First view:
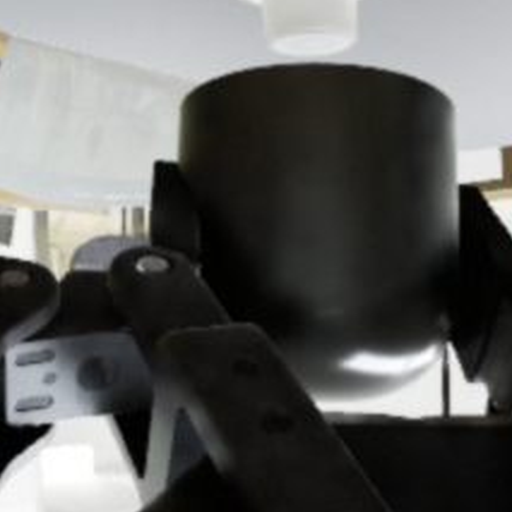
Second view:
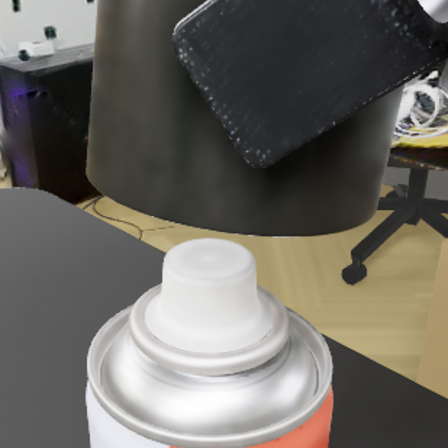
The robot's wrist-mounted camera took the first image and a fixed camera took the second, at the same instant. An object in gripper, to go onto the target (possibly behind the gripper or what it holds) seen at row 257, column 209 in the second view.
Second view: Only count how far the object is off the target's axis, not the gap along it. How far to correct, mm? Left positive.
3.8 mm
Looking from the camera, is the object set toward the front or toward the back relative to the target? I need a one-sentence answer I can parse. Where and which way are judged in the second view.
It is set toward the back.
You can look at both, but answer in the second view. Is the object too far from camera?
Yes
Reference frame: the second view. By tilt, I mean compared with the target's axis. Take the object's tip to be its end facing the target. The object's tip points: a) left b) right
a
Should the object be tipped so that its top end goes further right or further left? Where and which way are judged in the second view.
left
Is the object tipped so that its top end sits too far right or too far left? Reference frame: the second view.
right
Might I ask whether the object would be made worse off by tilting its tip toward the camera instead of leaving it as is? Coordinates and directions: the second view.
Yes
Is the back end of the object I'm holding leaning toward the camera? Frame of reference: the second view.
No.
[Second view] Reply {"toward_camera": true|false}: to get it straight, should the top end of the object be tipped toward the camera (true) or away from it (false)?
{"toward_camera": true}
